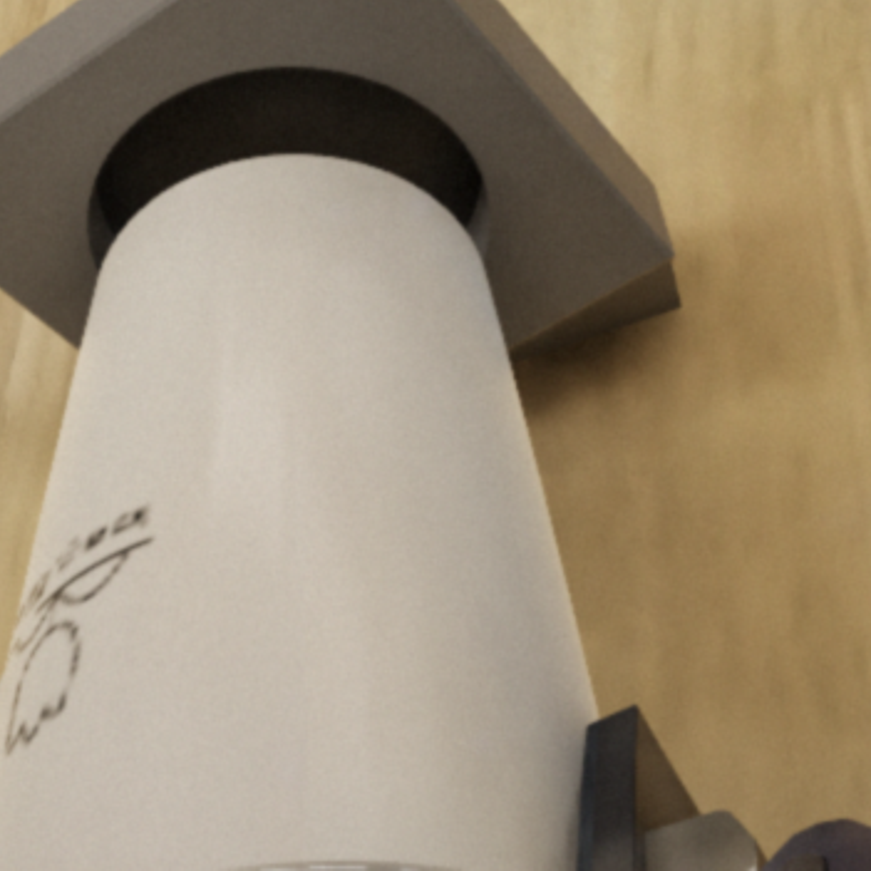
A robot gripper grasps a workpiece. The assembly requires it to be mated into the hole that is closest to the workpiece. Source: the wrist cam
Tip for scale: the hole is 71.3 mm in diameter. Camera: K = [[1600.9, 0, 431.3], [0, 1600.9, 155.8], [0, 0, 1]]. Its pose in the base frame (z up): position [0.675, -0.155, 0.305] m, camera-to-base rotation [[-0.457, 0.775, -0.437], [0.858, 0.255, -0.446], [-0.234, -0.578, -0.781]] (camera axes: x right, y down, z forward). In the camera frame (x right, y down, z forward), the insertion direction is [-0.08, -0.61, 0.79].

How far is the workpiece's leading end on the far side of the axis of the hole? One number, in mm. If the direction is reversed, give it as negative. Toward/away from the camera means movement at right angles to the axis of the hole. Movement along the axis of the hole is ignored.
+7.9
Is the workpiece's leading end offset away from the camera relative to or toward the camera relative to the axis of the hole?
Away
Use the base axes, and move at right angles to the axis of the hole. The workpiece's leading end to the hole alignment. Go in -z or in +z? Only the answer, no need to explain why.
+z
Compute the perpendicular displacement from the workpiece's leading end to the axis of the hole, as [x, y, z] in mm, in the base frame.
[-2.7, 0.6, 7.4]
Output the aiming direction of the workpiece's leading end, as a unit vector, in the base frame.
[-0.78, -0.57, -0.24]
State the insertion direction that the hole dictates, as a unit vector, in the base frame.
[-0.78, -0.57, -0.25]
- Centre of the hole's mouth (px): (291, 232)
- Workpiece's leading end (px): (293, 297)
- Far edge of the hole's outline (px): (292, 374)
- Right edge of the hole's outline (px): (490, 229)
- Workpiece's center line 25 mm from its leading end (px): (295, 401)
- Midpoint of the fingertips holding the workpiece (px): (595, 799)
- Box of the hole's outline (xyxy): [87, 68, 489, 374]
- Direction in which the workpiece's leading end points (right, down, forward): [-0.08, -0.61, 0.79]
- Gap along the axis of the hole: 8.4 mm
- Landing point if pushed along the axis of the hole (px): (293, 266)
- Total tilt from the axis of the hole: 0°
